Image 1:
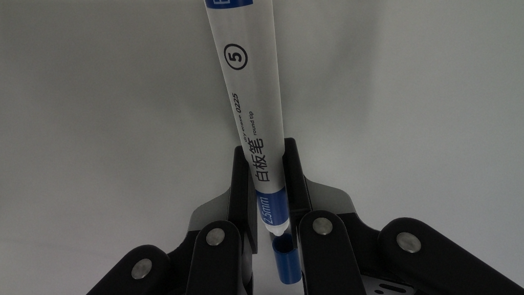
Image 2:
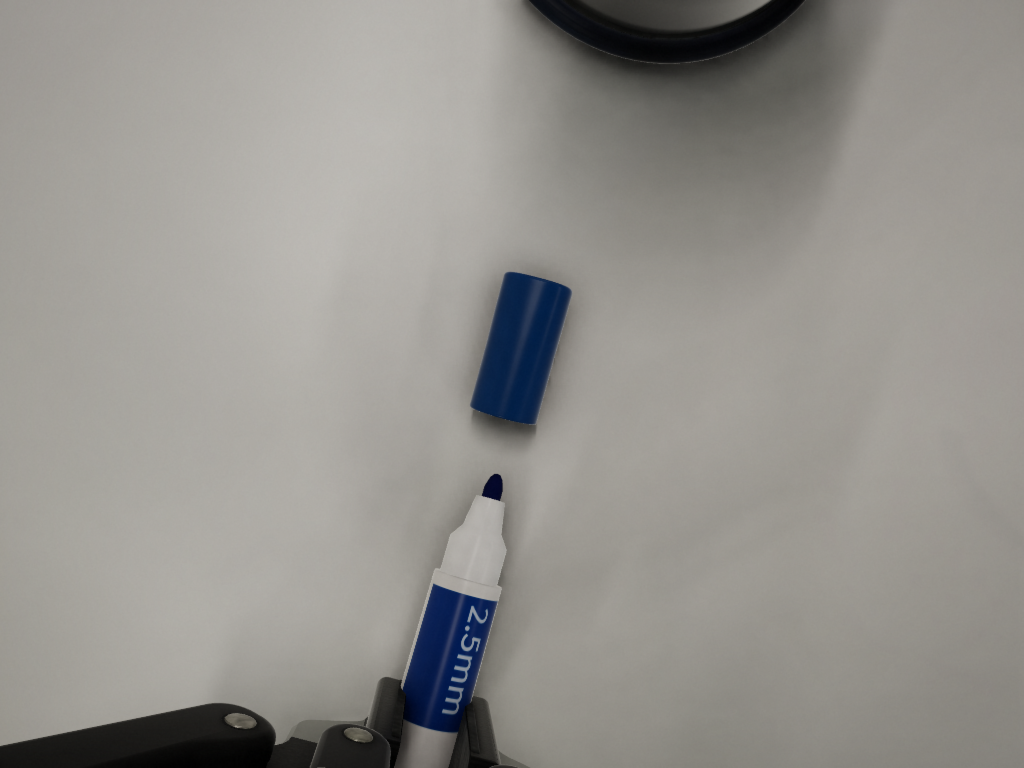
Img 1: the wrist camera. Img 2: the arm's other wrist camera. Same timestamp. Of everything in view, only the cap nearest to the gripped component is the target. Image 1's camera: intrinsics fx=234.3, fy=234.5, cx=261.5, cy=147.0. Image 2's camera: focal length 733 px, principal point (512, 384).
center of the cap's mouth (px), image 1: (284, 243)
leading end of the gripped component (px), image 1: (279, 235)
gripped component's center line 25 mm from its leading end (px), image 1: (275, 213)
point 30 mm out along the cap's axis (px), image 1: (278, 209)
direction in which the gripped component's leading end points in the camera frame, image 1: [0.13, 0.71, 0.69]
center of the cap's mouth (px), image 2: (502, 415)
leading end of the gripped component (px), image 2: (497, 473)
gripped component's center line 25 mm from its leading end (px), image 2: (467, 582)
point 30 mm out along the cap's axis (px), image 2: (469, 537)
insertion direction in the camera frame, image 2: [0.26, -0.96, -0.05]
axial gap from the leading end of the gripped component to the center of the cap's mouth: 12.9 mm
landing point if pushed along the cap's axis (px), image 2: (512, 419)
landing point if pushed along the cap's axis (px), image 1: (281, 248)
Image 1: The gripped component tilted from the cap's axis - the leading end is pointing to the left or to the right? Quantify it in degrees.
1° left
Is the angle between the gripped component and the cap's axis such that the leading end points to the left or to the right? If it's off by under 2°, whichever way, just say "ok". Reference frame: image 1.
ok
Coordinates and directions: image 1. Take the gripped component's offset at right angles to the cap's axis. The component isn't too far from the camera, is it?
No, it isn't.
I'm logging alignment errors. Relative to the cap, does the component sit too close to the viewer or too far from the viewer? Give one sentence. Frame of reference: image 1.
It sits too close to the viewer.
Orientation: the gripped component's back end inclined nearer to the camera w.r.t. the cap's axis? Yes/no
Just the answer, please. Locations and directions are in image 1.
yes
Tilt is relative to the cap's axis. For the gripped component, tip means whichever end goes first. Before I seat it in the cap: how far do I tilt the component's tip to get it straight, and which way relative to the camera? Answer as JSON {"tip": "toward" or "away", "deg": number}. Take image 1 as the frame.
{"tip": "toward", "deg": 14}
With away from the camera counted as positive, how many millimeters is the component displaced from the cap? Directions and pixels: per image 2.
-3.6 mm
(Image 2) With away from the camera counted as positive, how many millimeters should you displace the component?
3.6 mm
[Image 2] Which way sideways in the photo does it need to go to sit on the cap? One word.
left
